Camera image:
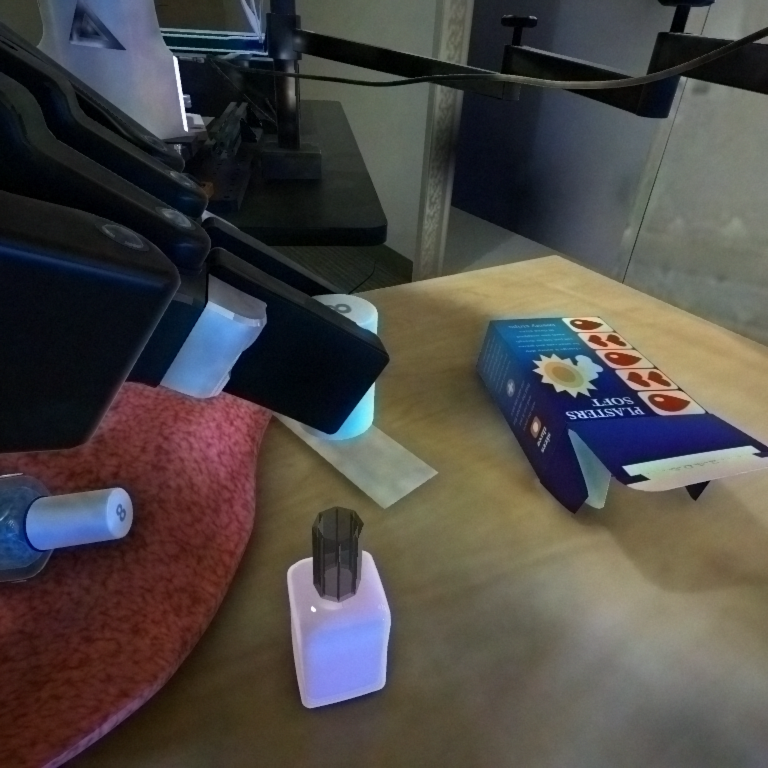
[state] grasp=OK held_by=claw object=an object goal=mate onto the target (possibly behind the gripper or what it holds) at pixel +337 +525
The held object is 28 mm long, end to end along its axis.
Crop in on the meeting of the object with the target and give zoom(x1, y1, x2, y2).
zoom(140, 250, 520, 630)
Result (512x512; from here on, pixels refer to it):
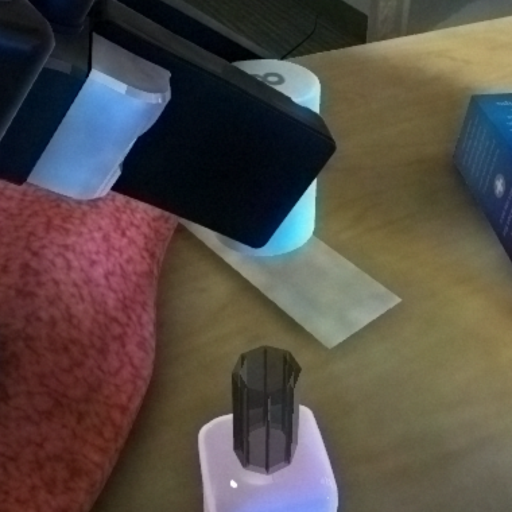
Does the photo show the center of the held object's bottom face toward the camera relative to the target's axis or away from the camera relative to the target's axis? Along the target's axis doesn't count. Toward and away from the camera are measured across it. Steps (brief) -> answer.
Bottom at (263, 224), target at (266, 370)
Gap along the axis ≈ 33.3 mm
Pushed straight on, it lands at (263, 358)
Its miss has a component of 12.7 px away from the camera
Scale that way ≈ 3.87 px/mm
Offset = 12.7 / 3.87 = 3.3 mm
So: away
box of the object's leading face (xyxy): [211, 196, 314, 256]
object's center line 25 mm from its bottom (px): (264, 94)
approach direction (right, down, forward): [-0.05, 0.83, 0.55]
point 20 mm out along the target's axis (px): (266, 294)
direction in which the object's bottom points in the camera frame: [-0.06, 0.84, 0.54]
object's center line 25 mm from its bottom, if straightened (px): (262, 95)
